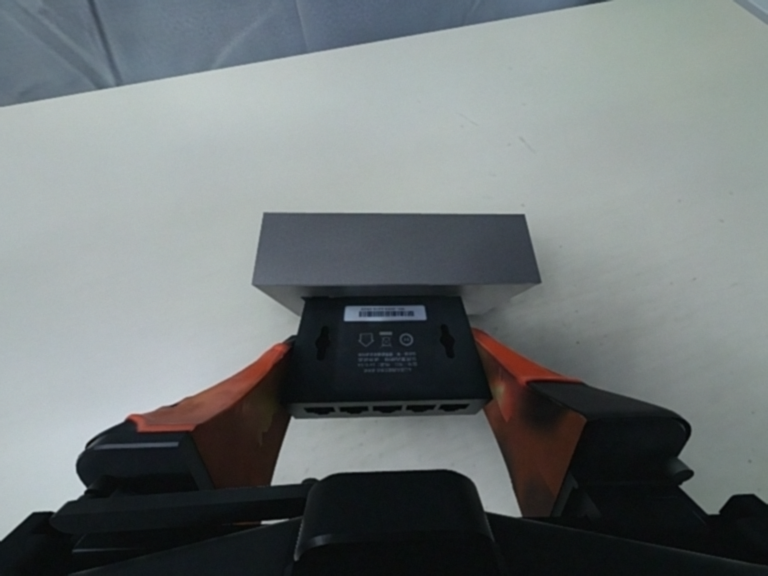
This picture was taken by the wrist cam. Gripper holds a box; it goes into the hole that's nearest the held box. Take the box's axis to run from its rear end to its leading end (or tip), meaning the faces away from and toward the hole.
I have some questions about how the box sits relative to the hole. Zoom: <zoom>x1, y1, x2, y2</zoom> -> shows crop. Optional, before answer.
<zoom>210, 140, 560, 490</zoom>
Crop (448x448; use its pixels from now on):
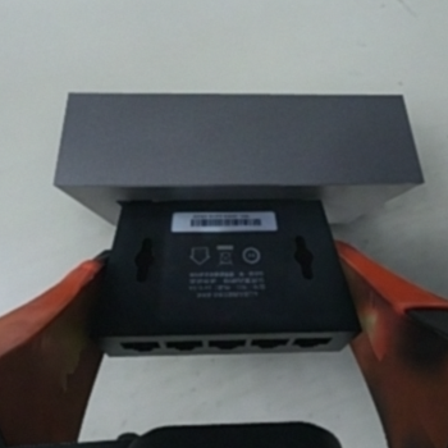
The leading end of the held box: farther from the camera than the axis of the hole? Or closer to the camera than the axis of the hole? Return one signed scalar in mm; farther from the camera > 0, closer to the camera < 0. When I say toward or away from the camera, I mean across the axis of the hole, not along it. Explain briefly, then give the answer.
Leading end at (222, 217), hole at (216, 207)
Gap along the axis ≈ 4.9 mm
Pushed straight in, it lands at (222, 206)
Its miss has a component of 0.1 px closer to the camera
Scale that way ≈ 0.59 px/mm
Offset = 0.1 / 0.59 = 0.2 mm
Final answer: -0.2
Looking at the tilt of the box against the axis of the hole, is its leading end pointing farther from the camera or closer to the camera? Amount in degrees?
farther, 23°
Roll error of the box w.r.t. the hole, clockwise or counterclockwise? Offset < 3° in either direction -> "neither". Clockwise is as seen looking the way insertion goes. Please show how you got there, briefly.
Across its leading end, its midline runs from (129, 218) to (314, 216)
Matched to the hole, that would run from (128, 217) to (314, 217)
So it's rolled about 1° counterclockwise
Final answer: neither
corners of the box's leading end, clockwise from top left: (123, 201), (321, 200), (308, 230), (134, 233)
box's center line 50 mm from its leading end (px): (226, 339)
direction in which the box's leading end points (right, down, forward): [-0.03, -0.74, 0.67]
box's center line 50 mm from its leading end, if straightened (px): (225, 342)
